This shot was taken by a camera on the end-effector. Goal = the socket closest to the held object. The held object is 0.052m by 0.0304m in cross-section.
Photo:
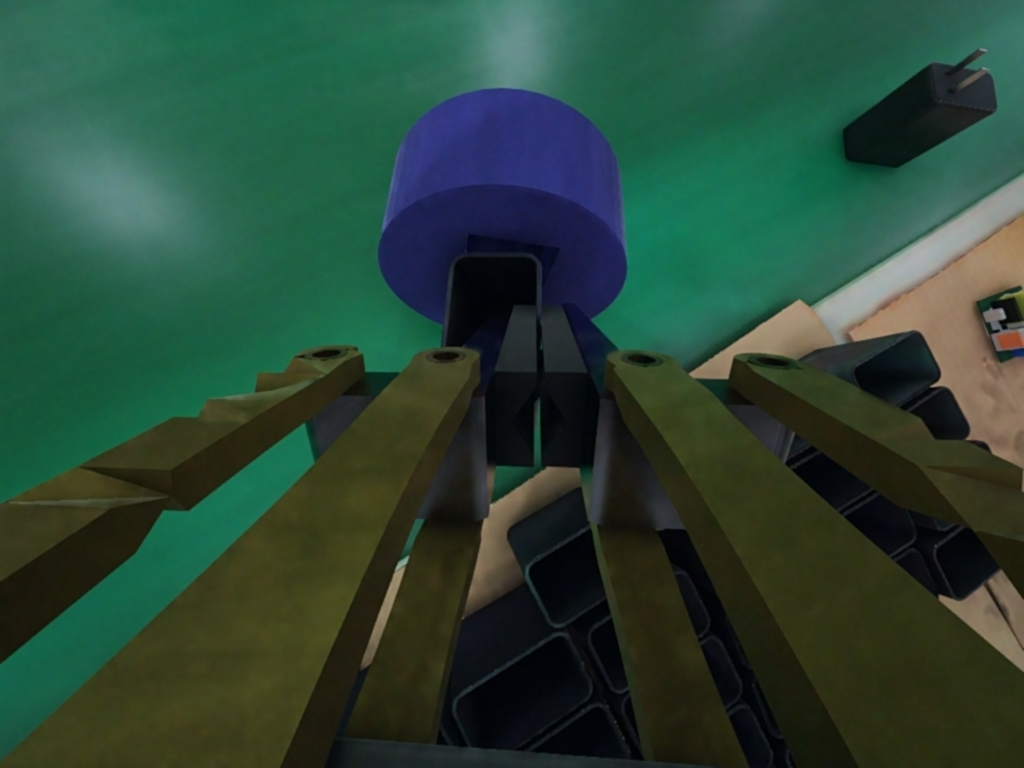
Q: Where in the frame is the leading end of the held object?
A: (501, 294)
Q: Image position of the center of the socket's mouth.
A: (502, 285)
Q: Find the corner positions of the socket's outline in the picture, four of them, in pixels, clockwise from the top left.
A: (466, 233), (560, 248), (527, 321), (460, 313)
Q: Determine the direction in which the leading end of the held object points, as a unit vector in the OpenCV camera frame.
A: [0.04, -0.95, 0.31]
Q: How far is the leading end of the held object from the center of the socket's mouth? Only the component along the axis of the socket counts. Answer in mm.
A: 6.3 mm
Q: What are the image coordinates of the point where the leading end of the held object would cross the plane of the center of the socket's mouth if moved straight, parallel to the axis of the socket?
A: (502, 281)
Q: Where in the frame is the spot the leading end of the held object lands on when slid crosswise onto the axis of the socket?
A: (502, 299)
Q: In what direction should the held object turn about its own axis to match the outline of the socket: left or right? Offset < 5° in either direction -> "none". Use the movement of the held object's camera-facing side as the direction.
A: Right
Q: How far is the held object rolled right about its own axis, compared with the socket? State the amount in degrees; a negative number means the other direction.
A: -12.3
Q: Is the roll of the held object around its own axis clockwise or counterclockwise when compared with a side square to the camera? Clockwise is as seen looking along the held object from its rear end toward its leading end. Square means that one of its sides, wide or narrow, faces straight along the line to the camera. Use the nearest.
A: Counterclockwise
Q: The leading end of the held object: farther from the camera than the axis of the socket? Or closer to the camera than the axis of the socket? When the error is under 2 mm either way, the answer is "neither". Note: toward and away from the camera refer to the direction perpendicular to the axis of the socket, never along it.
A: Closer
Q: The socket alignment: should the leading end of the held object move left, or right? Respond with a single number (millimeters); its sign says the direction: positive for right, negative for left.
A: +0.3
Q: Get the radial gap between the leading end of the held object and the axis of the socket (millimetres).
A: 3.2 mm
